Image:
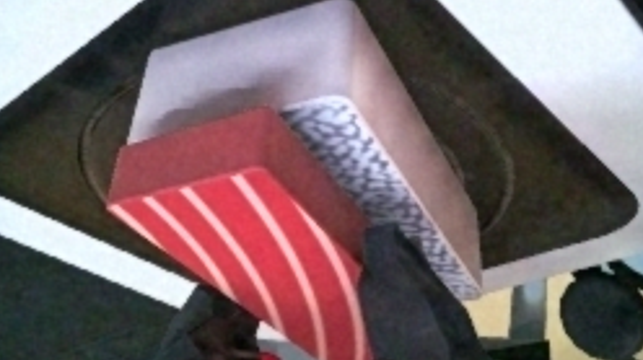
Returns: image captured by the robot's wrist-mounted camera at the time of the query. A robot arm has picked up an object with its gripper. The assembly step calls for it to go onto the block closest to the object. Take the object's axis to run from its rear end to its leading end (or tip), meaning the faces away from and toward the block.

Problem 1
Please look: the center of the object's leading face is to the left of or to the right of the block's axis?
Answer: Left
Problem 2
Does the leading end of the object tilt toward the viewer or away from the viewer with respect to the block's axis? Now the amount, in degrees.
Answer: 1° away
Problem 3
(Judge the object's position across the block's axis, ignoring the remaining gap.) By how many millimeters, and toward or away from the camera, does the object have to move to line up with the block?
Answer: 2.4 mm away from the camera.
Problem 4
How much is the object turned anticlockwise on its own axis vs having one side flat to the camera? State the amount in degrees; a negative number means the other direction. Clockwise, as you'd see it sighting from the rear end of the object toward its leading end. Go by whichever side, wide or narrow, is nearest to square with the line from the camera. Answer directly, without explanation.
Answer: +28
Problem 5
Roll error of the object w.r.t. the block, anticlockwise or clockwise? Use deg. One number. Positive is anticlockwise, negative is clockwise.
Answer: +1
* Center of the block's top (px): [329, 235]
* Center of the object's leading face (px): [315, 244]
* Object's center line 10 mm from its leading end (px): [312, 299]
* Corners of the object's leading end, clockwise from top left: [116, 145], [269, 100], [454, 314], [342, 330]
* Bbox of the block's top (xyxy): [115, 91, 488, 320]
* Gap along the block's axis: 3.2 mm
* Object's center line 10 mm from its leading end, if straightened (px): [311, 299]
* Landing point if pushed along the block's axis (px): [316, 228]
